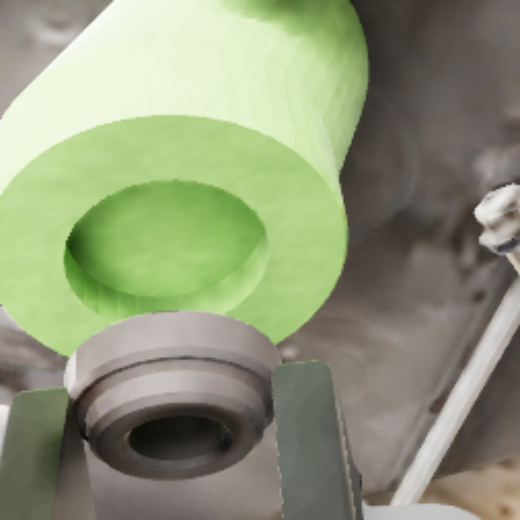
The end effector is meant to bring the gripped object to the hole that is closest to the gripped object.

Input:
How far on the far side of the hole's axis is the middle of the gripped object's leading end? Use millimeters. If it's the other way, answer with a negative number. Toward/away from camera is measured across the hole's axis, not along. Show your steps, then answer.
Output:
Leading end at (172, 368), hole at (166, 259)
Gap along the axis ≈ 17.4 mm
Pushed straight in, it lands at (166, 262)
Its miss has a component of 2.8 px further from the camera
Scale that way ≈ 5.7 px/mm
Offset = 2.8 / 5.7 = 0.5 mm
Answer: +0.5
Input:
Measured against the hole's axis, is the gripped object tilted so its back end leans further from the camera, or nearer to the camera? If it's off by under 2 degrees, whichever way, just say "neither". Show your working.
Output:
Leading end at (172, 368)
10 mm back along its center line: (176, 443)
If it were straight, that would be at (177, 437)
The difference has a component of 7.3 px further from the camera
At about 5.33 px/mm, that's 7.3 / 5.33 = 1.4 mm
Its back end leans asin(1.4 / 10) = 8° that way, so its leading end points nearer to the camera
Answer: further
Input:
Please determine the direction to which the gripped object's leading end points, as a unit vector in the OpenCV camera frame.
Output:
[-0.07, -0.86, 0.50]
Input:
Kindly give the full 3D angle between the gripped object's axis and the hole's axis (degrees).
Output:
8 degrees
